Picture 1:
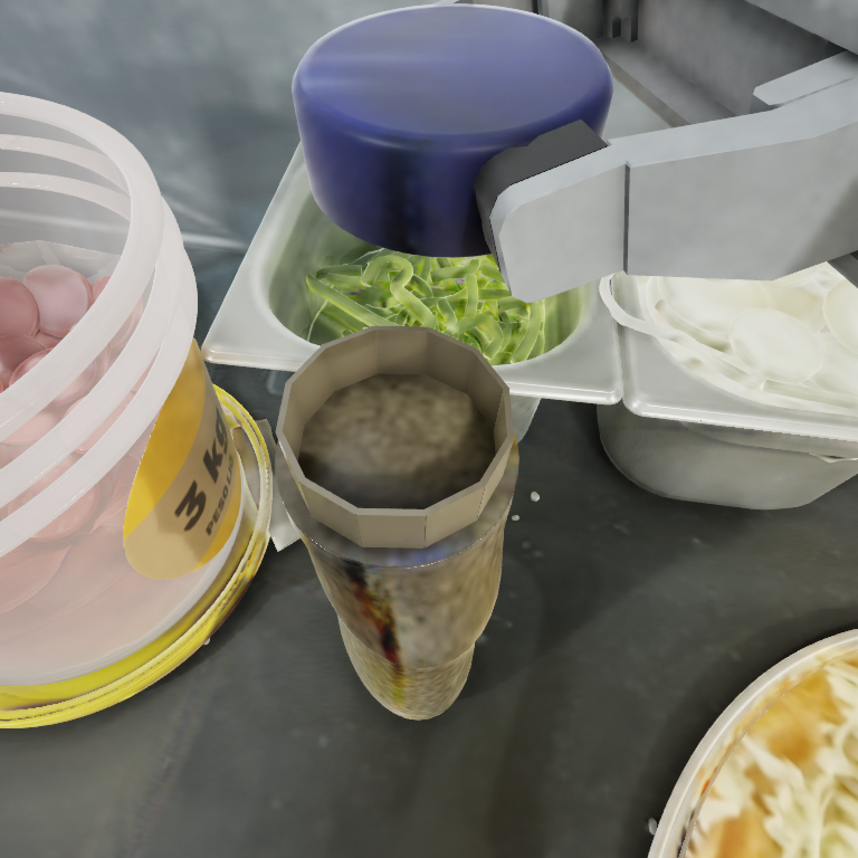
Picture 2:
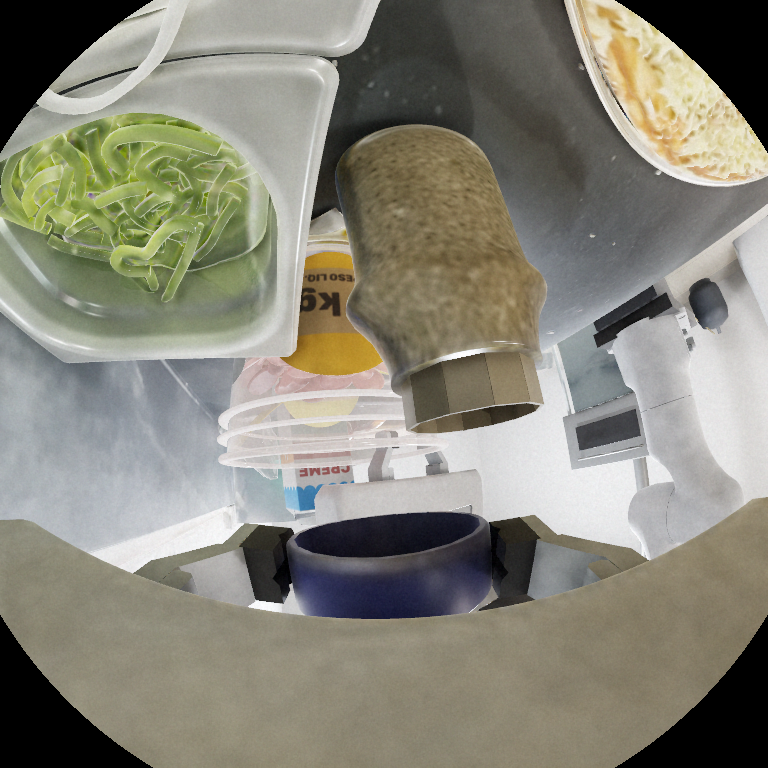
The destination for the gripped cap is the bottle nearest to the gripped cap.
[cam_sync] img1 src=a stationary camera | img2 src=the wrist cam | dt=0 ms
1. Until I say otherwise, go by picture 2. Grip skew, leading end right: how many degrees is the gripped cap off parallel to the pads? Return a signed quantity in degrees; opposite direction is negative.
-4

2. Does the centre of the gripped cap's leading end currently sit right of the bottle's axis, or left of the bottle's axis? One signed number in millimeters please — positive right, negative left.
-32

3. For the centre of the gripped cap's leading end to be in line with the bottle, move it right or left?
right

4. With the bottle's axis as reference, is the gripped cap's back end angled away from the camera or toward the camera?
away

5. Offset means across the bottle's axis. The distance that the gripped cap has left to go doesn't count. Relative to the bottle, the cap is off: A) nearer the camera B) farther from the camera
A

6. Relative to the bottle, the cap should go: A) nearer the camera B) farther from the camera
B

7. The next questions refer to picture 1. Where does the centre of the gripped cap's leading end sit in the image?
(449, 171)

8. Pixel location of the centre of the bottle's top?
(396, 409)

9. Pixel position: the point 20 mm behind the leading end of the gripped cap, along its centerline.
(451, 61)

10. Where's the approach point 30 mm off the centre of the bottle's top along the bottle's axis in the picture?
(392, 303)

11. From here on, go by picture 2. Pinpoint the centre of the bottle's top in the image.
(476, 420)

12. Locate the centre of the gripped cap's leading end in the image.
(387, 529)

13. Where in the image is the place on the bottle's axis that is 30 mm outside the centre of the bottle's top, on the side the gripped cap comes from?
(487, 503)

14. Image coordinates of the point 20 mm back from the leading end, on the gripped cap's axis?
(394, 592)

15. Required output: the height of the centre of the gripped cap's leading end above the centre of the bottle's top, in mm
31 mm

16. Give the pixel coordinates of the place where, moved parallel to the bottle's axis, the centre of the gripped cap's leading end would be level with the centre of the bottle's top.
(375, 424)

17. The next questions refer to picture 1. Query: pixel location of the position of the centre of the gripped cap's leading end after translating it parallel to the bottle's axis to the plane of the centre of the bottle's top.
(442, 288)

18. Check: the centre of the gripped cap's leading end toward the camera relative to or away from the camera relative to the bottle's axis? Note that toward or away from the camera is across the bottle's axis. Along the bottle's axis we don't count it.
away

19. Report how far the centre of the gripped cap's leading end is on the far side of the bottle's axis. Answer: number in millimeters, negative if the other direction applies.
38
